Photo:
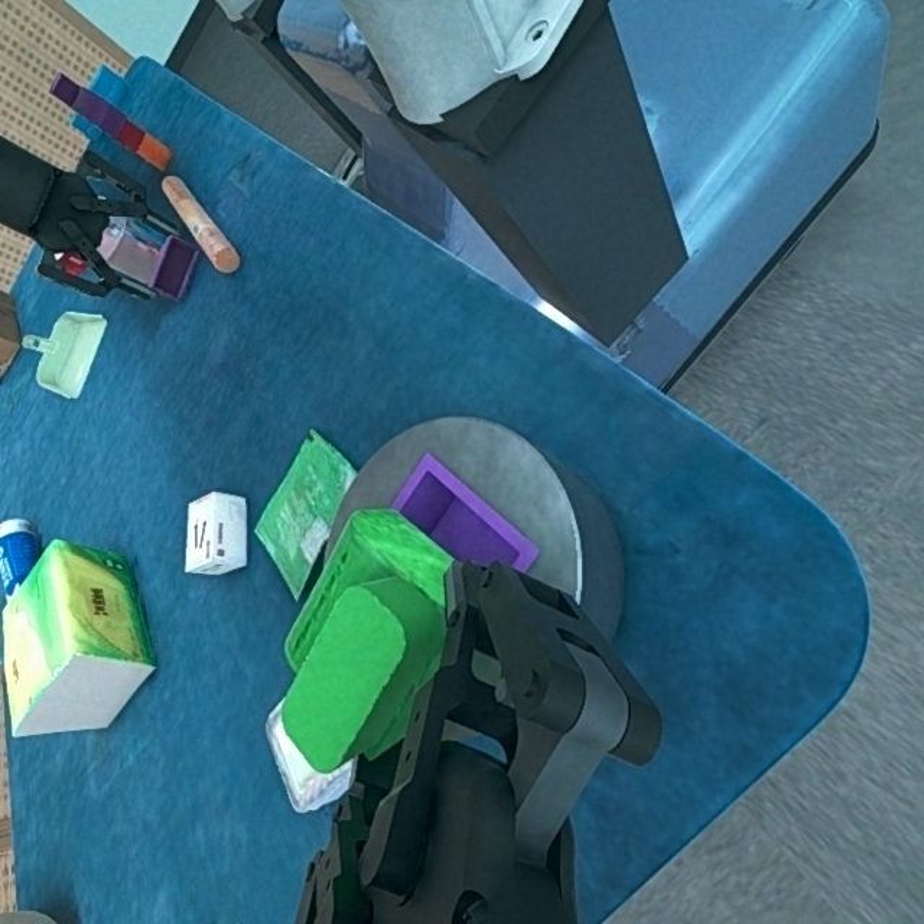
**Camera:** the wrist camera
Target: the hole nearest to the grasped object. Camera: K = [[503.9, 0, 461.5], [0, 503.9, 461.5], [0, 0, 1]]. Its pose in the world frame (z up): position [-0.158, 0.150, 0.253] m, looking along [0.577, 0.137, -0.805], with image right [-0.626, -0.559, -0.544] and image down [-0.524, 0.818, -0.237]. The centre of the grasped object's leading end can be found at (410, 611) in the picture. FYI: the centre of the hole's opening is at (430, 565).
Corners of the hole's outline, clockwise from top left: (427, 469), (520, 553), (433, 674), (356, 574)
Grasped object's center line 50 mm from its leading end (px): (327, 639)
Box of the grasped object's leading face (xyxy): [332, 508, 503, 721]
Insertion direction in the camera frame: [0.54, 0.24, 0.81]
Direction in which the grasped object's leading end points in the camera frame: [0.48, 0.06, 0.87]
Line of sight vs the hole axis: 36.7°
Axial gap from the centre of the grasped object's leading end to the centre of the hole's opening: 17 mm
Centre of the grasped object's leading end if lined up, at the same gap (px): (408, 562)
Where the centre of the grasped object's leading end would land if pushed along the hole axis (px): (432, 611)
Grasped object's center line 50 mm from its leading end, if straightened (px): (320, 611)
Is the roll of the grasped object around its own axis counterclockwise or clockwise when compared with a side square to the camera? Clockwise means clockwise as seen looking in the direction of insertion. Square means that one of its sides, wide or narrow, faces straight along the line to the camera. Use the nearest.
Counterclockwise
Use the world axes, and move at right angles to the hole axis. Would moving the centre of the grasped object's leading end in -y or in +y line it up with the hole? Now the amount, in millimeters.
-y, 14 mm
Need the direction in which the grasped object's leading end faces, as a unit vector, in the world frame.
[0.17, -0.10, -0.98]
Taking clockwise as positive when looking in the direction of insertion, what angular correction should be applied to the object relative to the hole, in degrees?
2.3°
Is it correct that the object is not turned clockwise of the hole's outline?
Yes
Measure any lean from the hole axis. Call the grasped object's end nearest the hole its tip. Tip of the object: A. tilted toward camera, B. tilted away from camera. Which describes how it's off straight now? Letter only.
B
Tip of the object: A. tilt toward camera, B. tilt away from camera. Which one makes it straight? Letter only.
A
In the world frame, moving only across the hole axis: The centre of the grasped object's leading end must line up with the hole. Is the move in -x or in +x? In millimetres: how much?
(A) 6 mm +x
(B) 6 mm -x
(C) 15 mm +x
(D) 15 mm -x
C
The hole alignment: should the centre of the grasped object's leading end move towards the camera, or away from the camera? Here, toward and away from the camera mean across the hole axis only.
Away
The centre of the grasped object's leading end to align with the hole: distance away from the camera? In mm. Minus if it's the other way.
3
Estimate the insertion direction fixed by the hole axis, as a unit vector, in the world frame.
[0.00, 0.00, -1.00]
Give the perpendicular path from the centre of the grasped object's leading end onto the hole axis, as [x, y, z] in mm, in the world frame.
[15.1, -14.2, 0.0]
